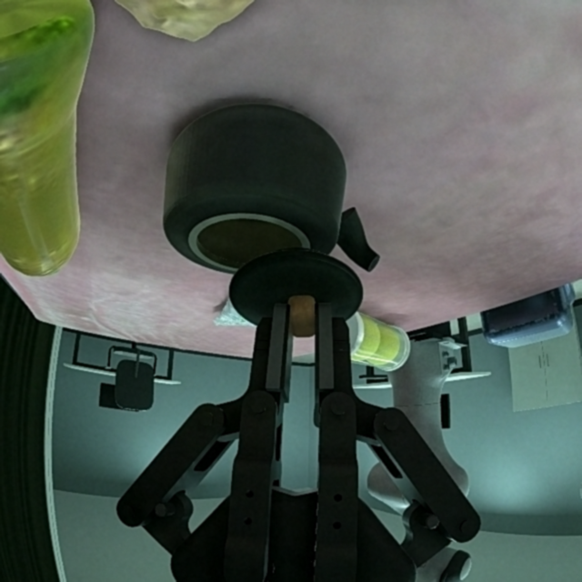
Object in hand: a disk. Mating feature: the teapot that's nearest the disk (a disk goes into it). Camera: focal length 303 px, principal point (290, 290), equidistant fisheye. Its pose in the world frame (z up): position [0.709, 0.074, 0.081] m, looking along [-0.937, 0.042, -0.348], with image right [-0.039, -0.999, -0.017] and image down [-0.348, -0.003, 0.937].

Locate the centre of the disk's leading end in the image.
(296, 278)
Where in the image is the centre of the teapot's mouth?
(248, 248)
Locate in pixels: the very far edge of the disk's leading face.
(292, 303)
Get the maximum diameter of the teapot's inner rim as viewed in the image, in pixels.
106
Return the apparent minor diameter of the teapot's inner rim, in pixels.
51
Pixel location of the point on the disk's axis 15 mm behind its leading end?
(295, 304)
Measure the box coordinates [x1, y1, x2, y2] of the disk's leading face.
[251, 246, 340, 304]
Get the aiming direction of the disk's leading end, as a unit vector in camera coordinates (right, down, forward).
[0.02, -0.80, 0.61]
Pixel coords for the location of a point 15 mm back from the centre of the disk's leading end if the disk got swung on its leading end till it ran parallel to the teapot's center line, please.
(295, 309)
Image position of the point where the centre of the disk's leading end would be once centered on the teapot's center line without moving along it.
(246, 273)
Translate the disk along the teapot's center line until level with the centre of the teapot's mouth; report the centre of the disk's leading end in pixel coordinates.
(296, 254)
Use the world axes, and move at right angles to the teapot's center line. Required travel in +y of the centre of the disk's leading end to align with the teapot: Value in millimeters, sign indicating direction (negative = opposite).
22
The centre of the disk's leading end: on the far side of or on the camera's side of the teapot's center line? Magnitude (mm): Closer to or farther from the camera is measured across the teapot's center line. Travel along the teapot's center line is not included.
4 mm to the far side
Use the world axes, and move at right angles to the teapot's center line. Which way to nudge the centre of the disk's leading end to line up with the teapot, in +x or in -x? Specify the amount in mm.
7 mm +x
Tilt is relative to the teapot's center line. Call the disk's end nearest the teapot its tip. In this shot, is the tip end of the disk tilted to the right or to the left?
It's tilted to the right.
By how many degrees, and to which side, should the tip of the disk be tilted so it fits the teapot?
2° to the left
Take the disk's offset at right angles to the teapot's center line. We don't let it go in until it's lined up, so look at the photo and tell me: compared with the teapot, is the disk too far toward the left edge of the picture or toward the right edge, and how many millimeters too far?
Toward the right edge, 23 mm
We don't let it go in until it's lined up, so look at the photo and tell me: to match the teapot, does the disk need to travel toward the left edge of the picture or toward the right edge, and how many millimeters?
Toward the left edge, 23 mm
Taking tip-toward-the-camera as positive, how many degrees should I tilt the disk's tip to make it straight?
17 degrees
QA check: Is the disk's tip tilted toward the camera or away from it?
The tip is tilted 17° away from the camera.
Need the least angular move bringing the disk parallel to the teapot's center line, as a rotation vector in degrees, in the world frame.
[0, -17, 0]
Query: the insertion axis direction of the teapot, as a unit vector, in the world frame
[0.00, 0.00, -1.00]
